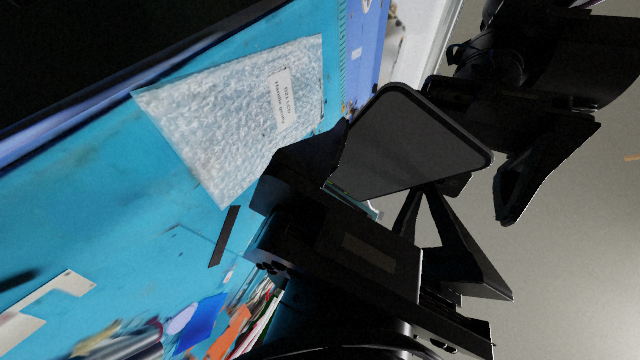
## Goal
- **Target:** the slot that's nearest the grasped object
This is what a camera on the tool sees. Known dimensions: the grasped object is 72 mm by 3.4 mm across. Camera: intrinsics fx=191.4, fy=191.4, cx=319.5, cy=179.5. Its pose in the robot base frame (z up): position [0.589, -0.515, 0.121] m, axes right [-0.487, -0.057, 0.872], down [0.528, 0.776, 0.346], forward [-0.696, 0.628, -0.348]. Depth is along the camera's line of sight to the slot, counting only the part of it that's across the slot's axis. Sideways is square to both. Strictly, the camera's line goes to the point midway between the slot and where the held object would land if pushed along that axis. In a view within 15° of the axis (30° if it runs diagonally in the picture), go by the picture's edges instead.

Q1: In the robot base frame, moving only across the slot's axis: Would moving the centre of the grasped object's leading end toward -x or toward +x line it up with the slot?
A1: +x

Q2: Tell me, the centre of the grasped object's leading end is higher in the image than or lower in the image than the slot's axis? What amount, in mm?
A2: Higher, 16.5 mm

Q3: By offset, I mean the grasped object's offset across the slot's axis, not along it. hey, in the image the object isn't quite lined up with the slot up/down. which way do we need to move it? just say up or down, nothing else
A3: down

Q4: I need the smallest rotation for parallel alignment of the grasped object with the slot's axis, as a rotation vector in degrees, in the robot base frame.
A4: [1, 1, 0]

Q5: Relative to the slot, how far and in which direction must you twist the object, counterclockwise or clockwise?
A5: Twist it 2° clockwise.

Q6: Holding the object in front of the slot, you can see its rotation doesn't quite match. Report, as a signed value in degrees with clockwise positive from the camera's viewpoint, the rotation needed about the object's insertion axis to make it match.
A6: +2 degrees

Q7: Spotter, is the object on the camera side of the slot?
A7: Yes
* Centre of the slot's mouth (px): (342,198)
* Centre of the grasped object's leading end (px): (334,186)
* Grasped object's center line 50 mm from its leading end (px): (355,174)
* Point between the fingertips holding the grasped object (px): (384,153)
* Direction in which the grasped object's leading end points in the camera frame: [-0.31, 0.24, 0.92]
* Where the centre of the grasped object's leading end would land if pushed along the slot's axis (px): (334,186)
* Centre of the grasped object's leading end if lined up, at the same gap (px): (342,198)
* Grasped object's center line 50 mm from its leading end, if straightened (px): (354,174)
